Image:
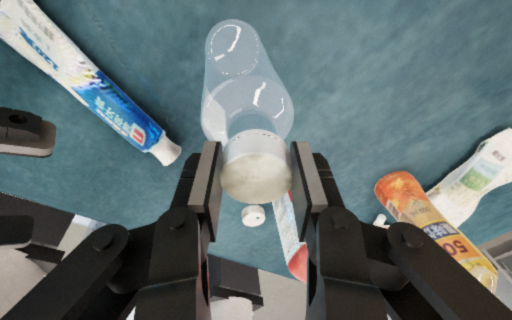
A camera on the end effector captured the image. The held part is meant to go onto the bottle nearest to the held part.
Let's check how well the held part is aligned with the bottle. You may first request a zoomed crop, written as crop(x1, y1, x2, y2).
crop(180, 90, 290, 200)
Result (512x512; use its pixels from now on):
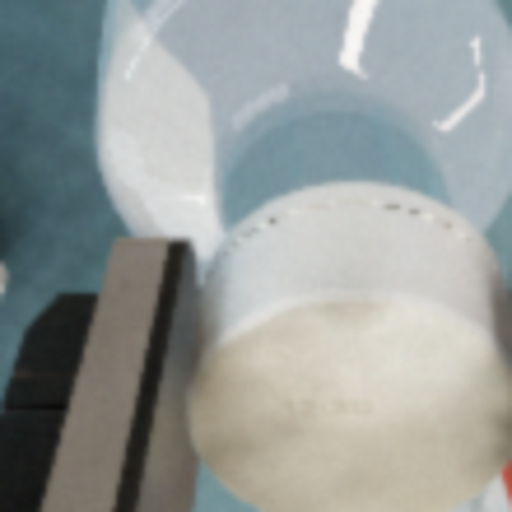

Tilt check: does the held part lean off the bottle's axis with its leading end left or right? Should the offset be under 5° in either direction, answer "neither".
right

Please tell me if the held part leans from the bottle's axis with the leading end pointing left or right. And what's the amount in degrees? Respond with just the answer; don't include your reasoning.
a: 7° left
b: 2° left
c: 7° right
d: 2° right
c

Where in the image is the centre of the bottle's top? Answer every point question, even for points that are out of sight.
[344, 274]

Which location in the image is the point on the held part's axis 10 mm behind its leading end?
[354, 373]

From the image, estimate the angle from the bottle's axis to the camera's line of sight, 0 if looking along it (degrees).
38

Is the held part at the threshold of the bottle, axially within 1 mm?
no

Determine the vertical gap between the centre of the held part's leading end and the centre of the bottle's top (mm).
5.9

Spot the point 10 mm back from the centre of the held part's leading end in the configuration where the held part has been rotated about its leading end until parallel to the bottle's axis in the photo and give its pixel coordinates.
[366, 372]

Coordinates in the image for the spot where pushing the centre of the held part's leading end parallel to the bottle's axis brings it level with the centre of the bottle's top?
[347, 272]

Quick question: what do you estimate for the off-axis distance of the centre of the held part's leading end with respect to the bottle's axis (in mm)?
0.3
